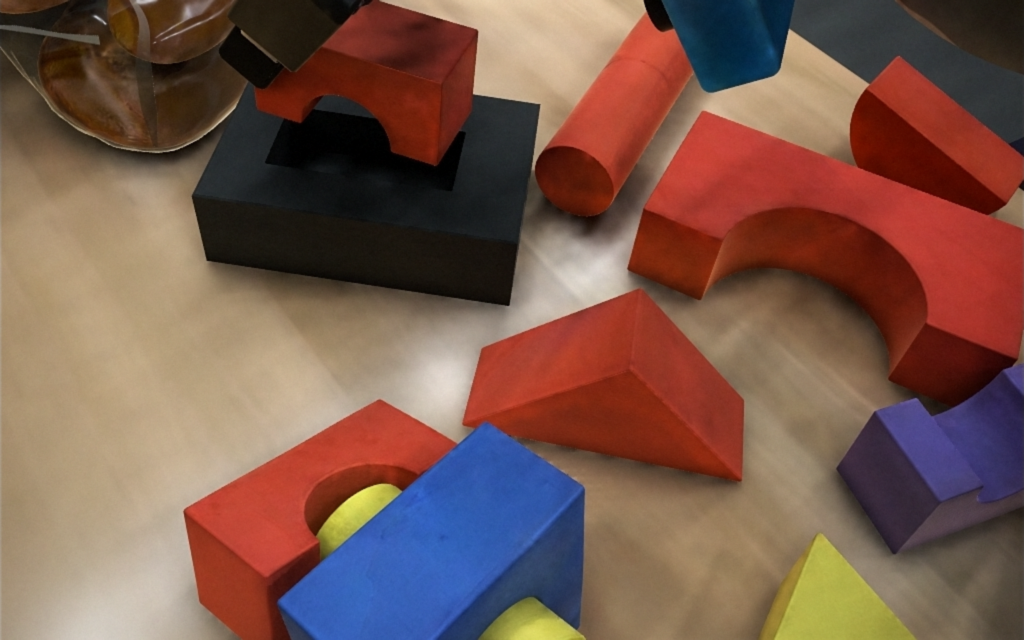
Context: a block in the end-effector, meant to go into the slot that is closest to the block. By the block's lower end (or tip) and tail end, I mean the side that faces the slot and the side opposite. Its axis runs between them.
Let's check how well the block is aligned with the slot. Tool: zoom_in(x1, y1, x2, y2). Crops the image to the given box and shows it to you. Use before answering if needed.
zoom_in(150, 0, 570, 420)
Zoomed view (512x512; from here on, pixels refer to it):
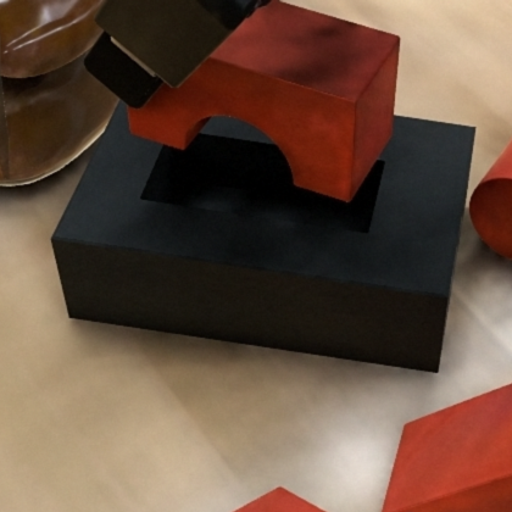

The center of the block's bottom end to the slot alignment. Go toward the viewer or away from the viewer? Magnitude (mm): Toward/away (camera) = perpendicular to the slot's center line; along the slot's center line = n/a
3 mm away

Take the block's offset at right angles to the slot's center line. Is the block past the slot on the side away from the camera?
No

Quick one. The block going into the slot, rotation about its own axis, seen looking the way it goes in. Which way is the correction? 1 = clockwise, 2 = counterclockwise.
2

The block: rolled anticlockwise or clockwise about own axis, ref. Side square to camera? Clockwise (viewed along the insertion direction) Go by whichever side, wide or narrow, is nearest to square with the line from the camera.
Clockwise

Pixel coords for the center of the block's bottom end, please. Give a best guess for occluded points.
[263, 135]

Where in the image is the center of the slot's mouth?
[266, 179]

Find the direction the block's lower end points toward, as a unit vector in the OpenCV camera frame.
[-0.10, 0.64, 0.76]

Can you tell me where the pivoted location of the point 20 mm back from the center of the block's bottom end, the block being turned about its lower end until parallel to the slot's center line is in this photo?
[261, 83]

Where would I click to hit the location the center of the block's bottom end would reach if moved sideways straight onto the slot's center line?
[264, 130]
